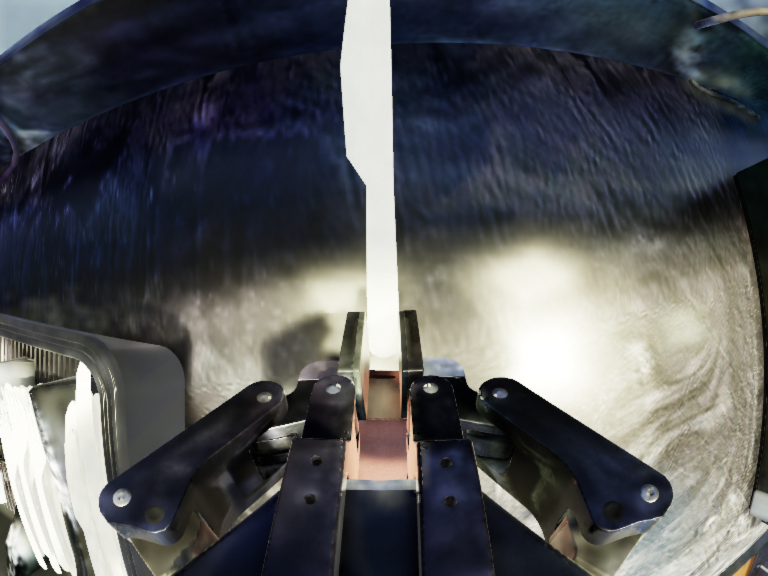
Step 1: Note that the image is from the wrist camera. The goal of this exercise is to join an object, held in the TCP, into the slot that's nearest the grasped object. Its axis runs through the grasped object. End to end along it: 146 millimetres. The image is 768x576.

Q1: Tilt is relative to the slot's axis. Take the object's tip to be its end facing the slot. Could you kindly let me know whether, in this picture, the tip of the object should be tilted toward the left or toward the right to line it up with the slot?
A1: The tip should be tilted toward the left.

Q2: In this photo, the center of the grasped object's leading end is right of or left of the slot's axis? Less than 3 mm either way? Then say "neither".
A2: neither

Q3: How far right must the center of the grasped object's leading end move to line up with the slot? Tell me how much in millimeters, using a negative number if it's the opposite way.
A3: -1.5

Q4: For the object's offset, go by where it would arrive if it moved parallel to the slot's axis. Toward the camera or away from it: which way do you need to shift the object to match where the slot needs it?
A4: Toward

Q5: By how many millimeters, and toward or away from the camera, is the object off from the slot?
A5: 4.1 mm away from the camera.
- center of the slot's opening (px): (379, 376)
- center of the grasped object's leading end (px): (384, 356)
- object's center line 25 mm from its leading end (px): (381, 302)
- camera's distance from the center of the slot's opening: 14.7 cm
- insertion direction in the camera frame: [-0.06, 0.90, 0.44]
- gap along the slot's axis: 7.5 mm
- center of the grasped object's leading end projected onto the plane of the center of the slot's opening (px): (383, 370)
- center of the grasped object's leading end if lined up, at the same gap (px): (380, 362)
